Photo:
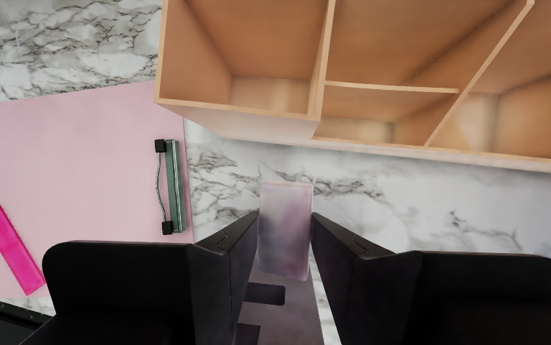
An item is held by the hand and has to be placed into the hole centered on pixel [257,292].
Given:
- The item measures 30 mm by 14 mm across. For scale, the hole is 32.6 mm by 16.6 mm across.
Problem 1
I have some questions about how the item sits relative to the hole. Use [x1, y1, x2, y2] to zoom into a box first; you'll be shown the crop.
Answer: [190, 145, 390, 345]
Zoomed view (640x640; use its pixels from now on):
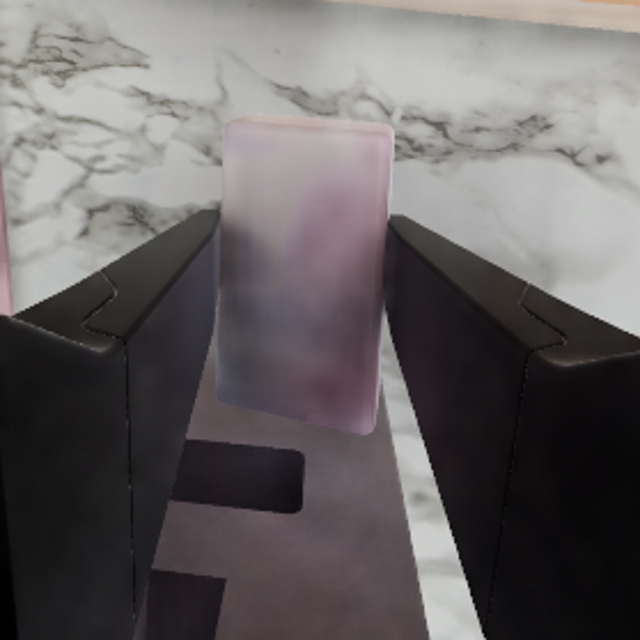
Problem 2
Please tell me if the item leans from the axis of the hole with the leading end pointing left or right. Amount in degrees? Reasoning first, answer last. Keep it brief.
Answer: Leading end at [298, 400]
50 mm back along its center line: [309, 143]
If it were straight, that would be at [309, 140]
The difference has a component of 1.1 px left
At about 5.32 px/mm, that's 1.1 / 5.32 = 0.2 mm
Its rear end leans asin(0.2 / 50) = 0° that way
Final answer: 0 degrees
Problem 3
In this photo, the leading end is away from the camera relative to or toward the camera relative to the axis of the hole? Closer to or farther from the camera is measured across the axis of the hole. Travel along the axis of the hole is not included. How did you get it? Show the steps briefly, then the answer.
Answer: Leading end at [298, 400], hole at [216, 471]
Gap along the axis ≈ 11.5 mm
Pushed straight in, it lands at [295, 459]
Its miss has a component of 15.2 px away from the camera
Scale that way ≈ 3.63 px/mm
Offset = 15.2 / 3.63 = 4.2 mm
Final answer: Away
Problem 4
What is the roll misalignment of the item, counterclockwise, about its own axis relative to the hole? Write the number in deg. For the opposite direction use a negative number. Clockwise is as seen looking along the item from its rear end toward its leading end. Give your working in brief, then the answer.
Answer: Across its leading end, its midline runs from [225, 384] to [376, 416]
Matched to the hole, that would run from [221, 392] to [376, 407]
So it's rolled about 9° clockwise
Final answer: -9
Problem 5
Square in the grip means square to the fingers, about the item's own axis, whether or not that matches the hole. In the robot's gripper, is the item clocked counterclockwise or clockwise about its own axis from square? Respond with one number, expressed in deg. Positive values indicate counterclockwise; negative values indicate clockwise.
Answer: -15
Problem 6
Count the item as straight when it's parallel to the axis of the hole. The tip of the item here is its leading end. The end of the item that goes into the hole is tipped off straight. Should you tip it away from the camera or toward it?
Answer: toward
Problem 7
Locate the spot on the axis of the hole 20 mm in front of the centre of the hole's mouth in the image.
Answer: [220, 363]
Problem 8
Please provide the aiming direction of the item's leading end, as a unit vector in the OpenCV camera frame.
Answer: [-0.04, 1.00, 0.09]
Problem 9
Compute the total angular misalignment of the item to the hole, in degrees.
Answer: 4
